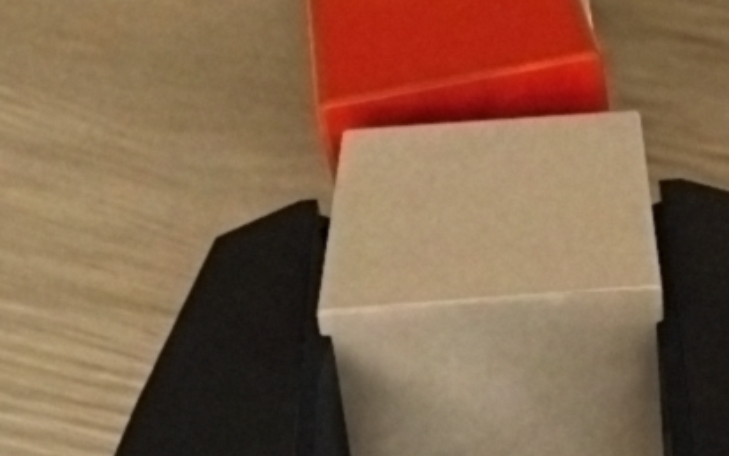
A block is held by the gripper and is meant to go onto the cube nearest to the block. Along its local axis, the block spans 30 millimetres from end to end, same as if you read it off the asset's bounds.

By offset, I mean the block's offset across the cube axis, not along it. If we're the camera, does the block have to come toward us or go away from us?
toward us
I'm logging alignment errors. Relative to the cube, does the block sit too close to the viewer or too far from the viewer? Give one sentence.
It sits too far from the viewer.
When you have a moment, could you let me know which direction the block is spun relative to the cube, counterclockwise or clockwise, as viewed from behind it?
Clockwise
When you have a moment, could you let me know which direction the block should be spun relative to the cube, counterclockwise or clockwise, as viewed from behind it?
Counterclockwise
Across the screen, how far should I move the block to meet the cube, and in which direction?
1.4 mm to the left
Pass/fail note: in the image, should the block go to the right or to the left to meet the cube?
To the left
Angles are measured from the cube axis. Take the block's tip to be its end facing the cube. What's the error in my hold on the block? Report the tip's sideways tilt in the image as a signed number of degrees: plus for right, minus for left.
7°
